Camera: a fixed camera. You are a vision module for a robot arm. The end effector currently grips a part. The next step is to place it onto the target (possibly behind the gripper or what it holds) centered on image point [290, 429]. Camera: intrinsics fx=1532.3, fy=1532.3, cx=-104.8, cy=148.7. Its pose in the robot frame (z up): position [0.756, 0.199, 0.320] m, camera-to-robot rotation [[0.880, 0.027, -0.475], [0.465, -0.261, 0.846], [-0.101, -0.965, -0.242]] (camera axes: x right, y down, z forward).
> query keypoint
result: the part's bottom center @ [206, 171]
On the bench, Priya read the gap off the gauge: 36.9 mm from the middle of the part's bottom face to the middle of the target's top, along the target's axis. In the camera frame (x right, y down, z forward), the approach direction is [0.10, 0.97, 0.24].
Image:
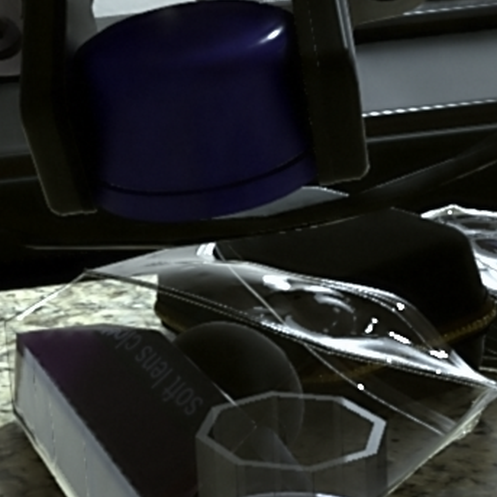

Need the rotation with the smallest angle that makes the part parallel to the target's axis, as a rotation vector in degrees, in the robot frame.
[-8, 4, 0]

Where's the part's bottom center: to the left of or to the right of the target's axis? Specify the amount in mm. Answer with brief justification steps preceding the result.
Bottom at [206, 171], target at [290, 429]
Gap along the axis ≈ 36.9 mm
Pushed straight on, it lands at [220, 427]
Its miss has a component of 70.1 px to the left
Scale that way ≈ 7.46 px/mm
Offset = 70.1 / 7.46 = 9.4 mm
Answer: Left, 9.4 mm

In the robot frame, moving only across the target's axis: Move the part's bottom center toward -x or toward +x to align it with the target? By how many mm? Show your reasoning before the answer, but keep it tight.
Move to the right ≈ 9.4 mm, along [0.96, 0.28, 0.00]
Move away from the viewer ≈ -0.6 mm, along [-0.28, 0.96, 0.00]
x: 9.4 × 0.96 + -0.6 × -0.28 = 9.2 mm
Answer: +x, 9.2 mm

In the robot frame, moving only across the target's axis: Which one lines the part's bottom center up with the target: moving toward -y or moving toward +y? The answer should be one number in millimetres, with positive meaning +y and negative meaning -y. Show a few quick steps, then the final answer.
Move to the right ≈ 9.4 mm, along [0.96, 0.28, 0.00]
Move away from the viewer ≈ -0.6 mm, along [-0.28, 0.96, 0.00]
y: 9.4 × 0.28 + -0.6 × 0.96 = 2.1 mm
Answer: +2.1

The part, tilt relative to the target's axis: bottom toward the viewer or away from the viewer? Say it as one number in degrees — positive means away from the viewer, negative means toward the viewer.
+7

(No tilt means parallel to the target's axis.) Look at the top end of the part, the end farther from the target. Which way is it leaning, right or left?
Left

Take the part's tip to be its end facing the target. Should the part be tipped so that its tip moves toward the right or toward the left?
Its tip should move toward the left.

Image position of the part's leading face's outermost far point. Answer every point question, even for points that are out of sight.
[205, 129]

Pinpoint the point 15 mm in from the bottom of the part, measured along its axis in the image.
[187, 65]

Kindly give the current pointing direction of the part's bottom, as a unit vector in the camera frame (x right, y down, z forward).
[0.23, 0.92, 0.33]

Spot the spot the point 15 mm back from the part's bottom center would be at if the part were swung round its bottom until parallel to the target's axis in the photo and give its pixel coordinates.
[200, 60]
